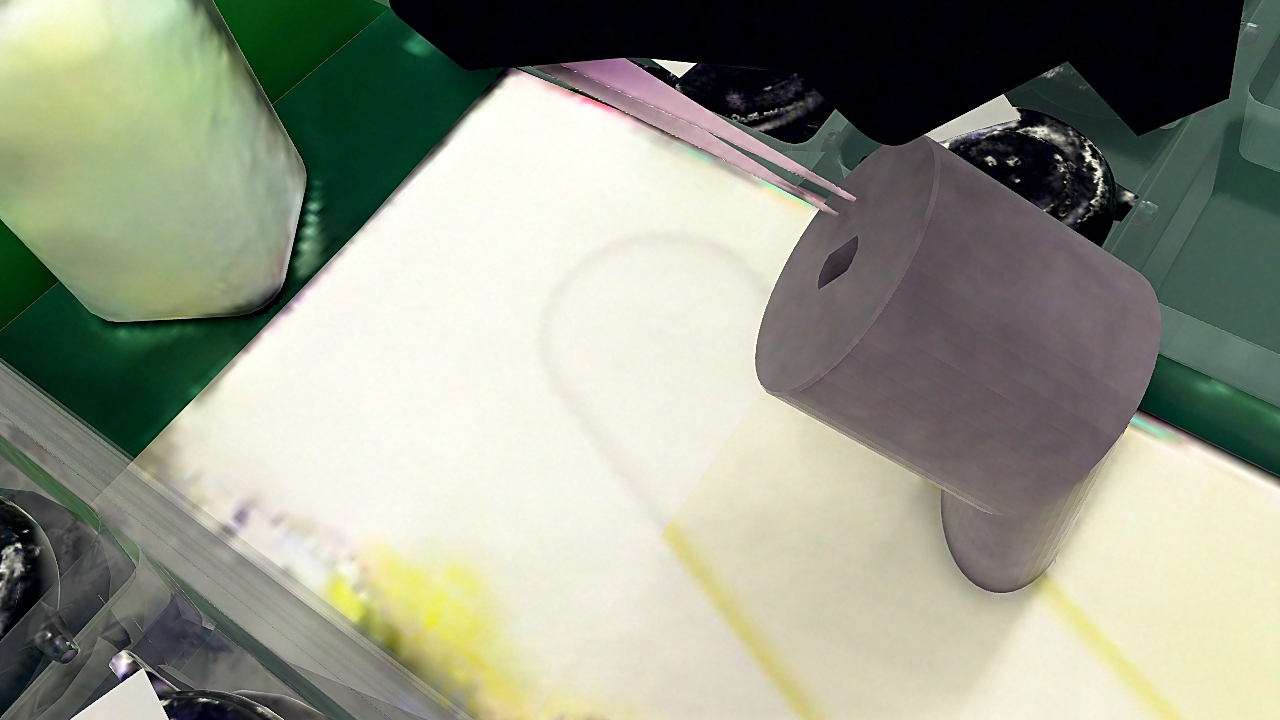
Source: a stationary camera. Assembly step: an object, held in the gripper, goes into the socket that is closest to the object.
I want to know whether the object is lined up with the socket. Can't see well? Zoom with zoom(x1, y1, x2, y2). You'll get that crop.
zoom(700, 80, 930, 310)
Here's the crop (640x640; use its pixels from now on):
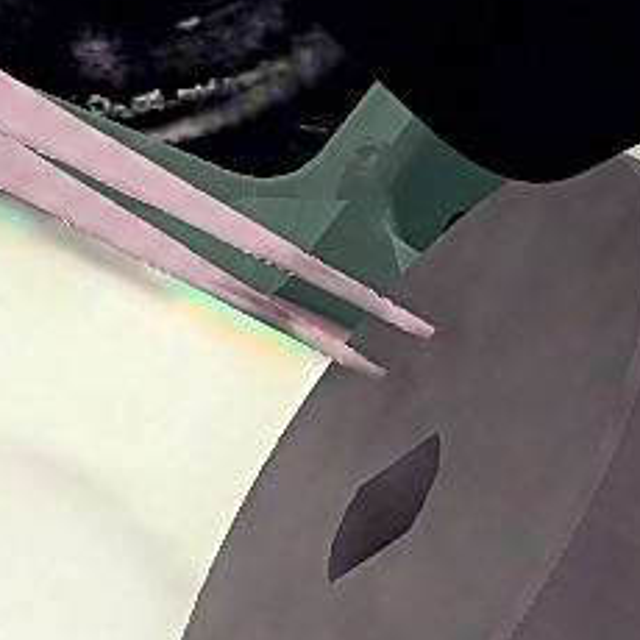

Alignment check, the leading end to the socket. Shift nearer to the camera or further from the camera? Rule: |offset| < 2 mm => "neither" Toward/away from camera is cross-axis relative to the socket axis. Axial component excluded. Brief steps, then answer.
Leading end at [405, 355], socket at [383, 508]
Gap along the axis ≈ 2.0 mm
Pushed straight in, it lands at [435, 373]
Its miss has a component of 28.5 px further from the camera
Scale that way ≈ 6.37 px/mm
Offset = 28.5 / 6.37 = 4.5 mm
Answer: Nearer

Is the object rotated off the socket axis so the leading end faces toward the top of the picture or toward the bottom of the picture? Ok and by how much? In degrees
Up, 2°

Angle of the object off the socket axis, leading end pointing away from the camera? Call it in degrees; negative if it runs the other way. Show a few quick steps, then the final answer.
If it were straight, the object would be seen about 71° from end-on
It's seen about 74° from end-on
Its back end leans 74 - 71 = 3° further from the camera, so its leading end points nearer to the camera
Answer: -3

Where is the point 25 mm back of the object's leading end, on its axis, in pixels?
[7, 135]

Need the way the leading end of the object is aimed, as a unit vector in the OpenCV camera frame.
[0.88, 0.44, 0.19]
